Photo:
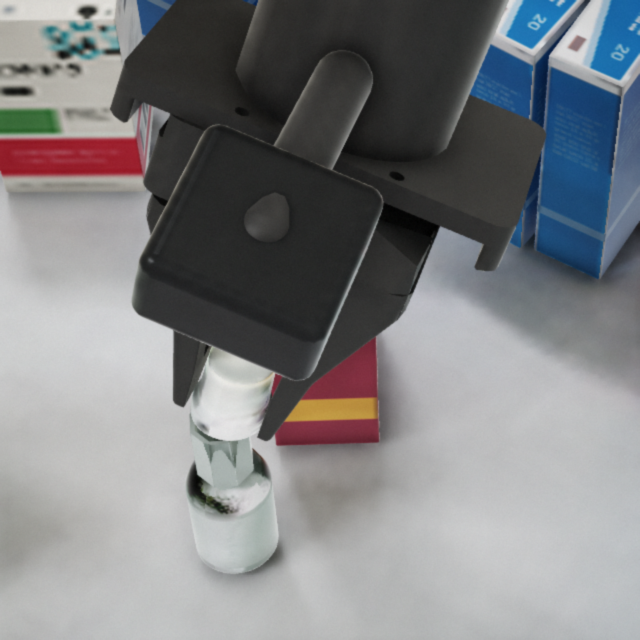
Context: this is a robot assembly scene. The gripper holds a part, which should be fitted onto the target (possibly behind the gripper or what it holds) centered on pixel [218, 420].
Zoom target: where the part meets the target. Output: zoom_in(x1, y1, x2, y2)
zoom_in(160, 370, 300, 510)
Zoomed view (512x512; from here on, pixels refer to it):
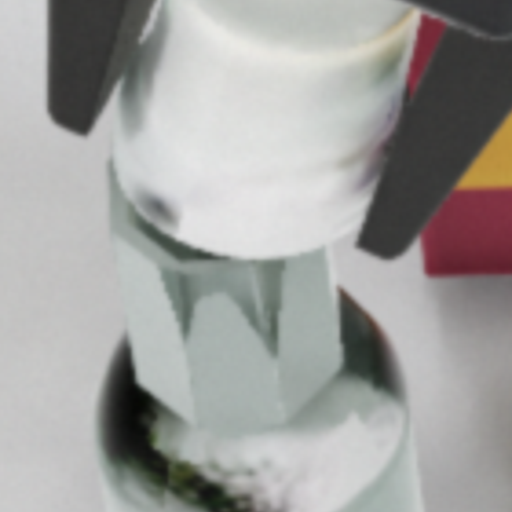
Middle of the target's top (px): (214, 185)
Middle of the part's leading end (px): (254, 146)
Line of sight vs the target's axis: 32 degrees
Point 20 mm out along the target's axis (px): (192, 43)
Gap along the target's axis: 5.8 mm
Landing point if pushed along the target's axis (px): (259, 186)
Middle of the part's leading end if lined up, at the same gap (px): (208, 145)

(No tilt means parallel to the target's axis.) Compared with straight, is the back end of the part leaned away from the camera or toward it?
Toward the camera

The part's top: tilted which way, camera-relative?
Toward the camera.

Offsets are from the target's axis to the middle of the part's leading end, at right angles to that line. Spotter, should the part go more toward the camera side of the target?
No

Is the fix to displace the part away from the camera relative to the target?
Yes

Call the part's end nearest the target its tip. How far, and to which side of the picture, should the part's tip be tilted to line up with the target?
11° to the right

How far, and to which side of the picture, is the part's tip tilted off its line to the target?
11° to the left
